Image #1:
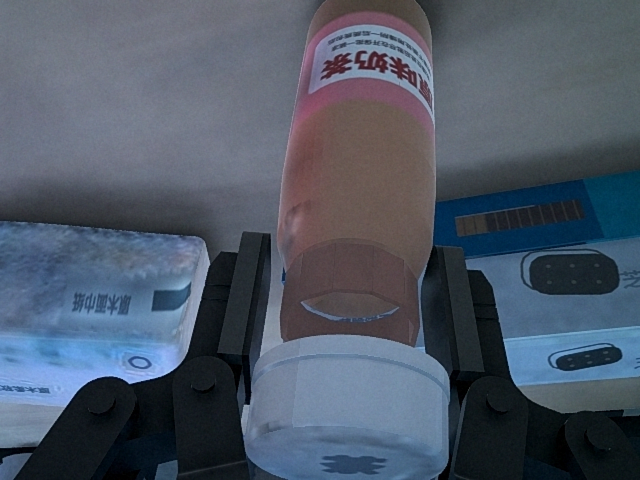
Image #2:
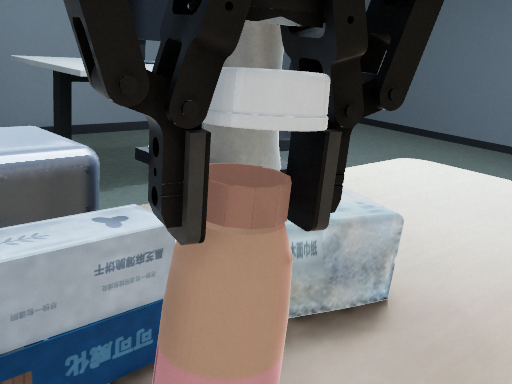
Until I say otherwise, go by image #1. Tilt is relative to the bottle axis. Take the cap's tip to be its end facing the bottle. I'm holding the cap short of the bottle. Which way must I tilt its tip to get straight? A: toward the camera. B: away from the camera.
B

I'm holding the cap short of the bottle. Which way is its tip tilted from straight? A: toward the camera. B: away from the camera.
A

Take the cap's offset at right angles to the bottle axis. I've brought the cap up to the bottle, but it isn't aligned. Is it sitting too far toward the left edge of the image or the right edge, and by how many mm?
The right edge, 0.7 mm

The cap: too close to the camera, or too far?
Too close

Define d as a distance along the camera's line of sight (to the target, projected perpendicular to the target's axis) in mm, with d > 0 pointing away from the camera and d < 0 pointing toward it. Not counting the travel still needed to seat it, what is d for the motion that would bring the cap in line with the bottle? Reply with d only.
11.4

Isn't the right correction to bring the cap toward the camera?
No
